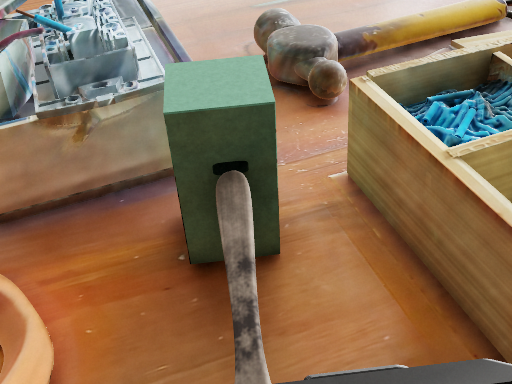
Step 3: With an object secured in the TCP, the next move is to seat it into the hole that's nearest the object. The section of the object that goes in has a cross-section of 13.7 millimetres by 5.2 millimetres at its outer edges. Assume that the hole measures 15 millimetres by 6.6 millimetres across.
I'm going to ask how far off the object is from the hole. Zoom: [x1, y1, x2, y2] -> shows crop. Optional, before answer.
[170, 140, 300, 270]
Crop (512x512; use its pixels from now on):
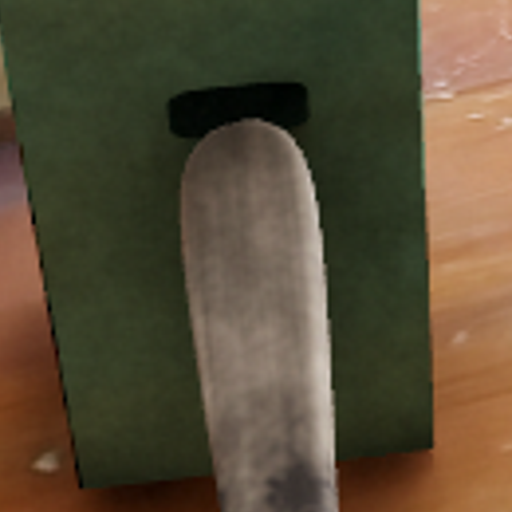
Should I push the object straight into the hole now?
No. Swing the object's back end 8 deg closer to the camera, pivoting on its leading end. Turn it 10 deg clockwise, as seen from its back end. Then guide it straight in.
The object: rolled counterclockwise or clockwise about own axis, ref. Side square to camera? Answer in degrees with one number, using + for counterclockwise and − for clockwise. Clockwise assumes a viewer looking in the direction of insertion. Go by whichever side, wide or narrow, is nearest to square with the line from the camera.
+10
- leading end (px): (240,133)
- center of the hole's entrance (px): (238,110)
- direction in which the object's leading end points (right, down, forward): [-0.10, -0.73, 0.68]
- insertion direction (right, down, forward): [-0.11, -0.62, 0.78]
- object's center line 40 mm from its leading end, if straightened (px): (273,397)
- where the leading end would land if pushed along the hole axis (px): (237,110)
